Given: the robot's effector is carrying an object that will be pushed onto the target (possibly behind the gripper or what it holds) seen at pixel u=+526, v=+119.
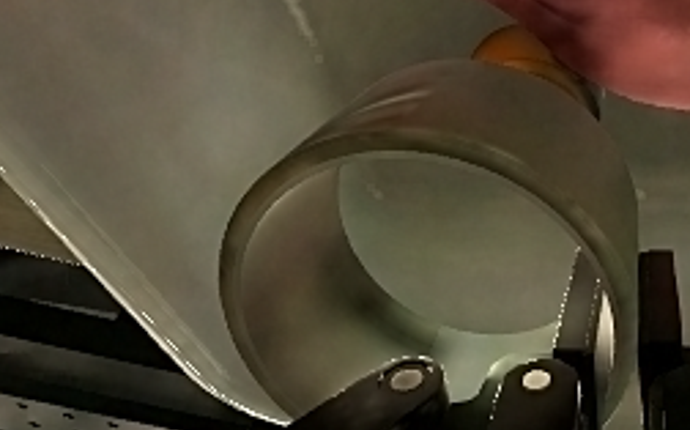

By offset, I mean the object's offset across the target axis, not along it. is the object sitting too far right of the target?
no
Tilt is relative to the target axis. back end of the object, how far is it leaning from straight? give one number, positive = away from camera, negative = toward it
-15°
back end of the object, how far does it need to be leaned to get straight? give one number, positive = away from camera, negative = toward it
+15°
